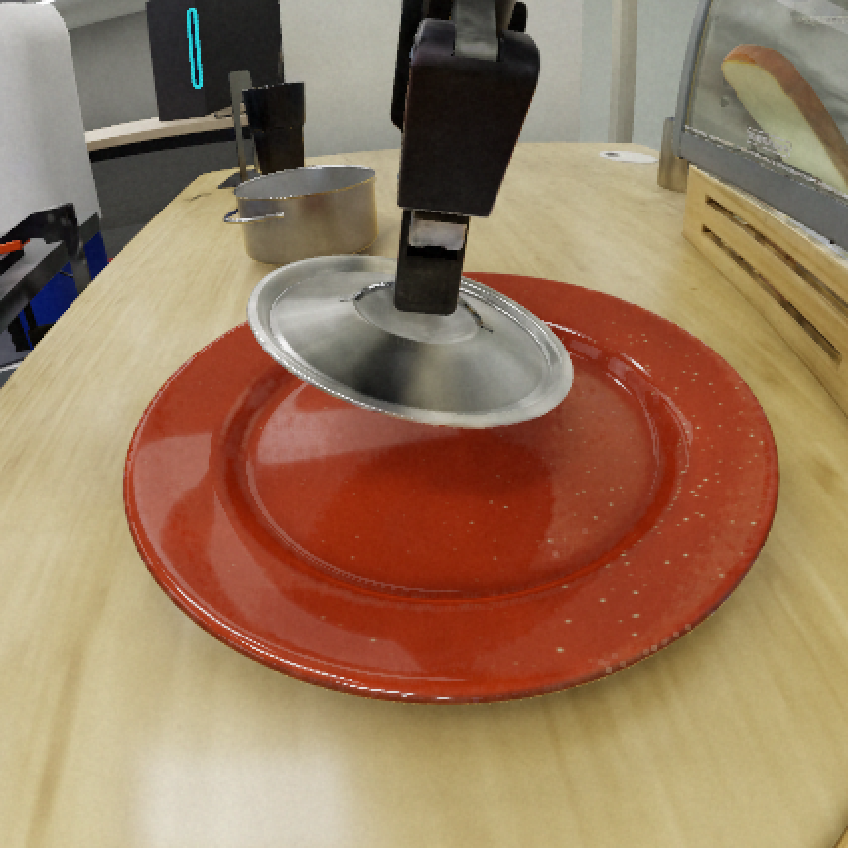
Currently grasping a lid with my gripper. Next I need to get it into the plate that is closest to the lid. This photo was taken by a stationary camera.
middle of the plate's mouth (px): [449, 389]
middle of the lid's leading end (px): [412, 333]
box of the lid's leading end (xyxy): [265, 272, 551, 424]
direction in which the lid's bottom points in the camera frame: [-0.23, 0.80, 0.55]
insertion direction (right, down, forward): [0.06, 0.82, 0.56]
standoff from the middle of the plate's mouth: 25.3 mm
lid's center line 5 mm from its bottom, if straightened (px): [411, 321]
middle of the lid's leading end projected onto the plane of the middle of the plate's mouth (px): [415, 390]
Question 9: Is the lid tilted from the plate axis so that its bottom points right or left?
left
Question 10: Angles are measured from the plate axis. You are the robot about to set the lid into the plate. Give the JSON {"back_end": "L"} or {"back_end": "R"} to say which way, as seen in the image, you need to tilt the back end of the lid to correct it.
{"back_end": "L"}
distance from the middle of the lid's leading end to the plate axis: 13.1 mm
